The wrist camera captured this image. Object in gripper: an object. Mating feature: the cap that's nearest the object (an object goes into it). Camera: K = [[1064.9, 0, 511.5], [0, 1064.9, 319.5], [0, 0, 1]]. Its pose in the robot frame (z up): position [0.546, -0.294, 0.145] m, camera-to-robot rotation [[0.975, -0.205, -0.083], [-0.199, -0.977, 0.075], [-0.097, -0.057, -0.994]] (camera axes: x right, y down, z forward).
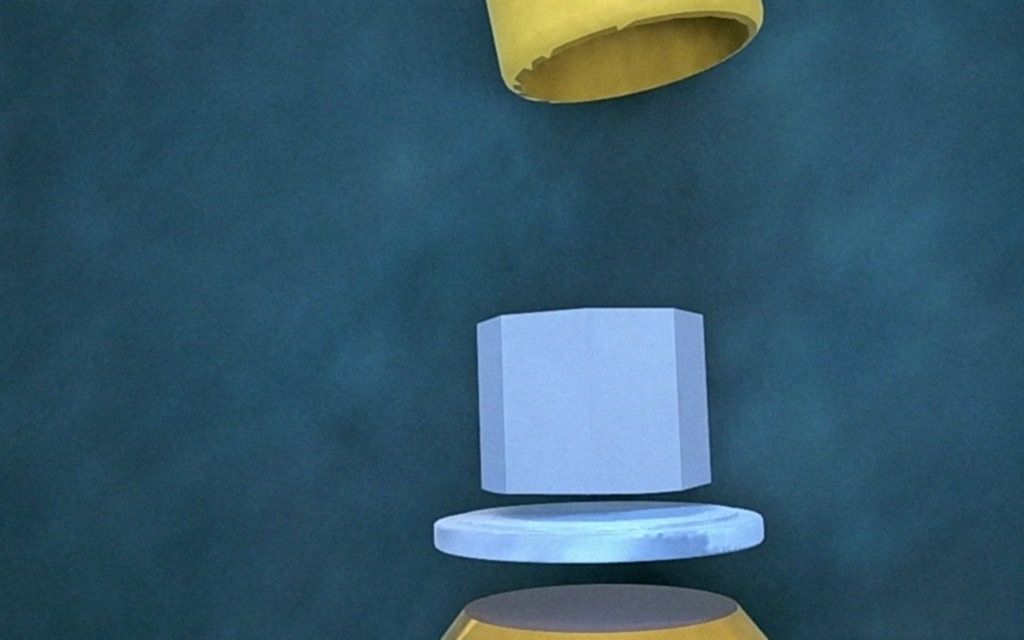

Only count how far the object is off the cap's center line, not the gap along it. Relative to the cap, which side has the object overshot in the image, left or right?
Left

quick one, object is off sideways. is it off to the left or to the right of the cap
to the left

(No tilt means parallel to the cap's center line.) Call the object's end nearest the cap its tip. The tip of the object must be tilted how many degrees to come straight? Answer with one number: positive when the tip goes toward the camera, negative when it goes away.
+3°

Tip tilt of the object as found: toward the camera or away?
As found, the tip is tilted 3° away from the camera.

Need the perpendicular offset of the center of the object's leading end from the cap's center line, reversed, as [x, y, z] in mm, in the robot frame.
[10.7, 0.0, -2.7]

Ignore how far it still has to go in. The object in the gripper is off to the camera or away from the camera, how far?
To the camera, 3 mm.

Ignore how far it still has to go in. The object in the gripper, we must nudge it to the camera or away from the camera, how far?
Away from the camera, 3 mm.

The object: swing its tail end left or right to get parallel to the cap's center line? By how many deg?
10° right

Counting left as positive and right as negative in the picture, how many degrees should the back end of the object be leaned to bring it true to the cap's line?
-10°

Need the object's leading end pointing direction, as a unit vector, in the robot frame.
[0.17, 0.99, -0.03]
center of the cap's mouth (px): (634, 62)
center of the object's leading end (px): (588, 319)
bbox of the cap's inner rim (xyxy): [522, 15, 749, 101]
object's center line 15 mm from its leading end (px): (593, 460)
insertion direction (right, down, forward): [-0.20, -0.98, 0.07]
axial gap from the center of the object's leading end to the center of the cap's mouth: 27 mm
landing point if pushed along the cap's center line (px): (538, 77)
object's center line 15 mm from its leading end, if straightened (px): (617, 457)
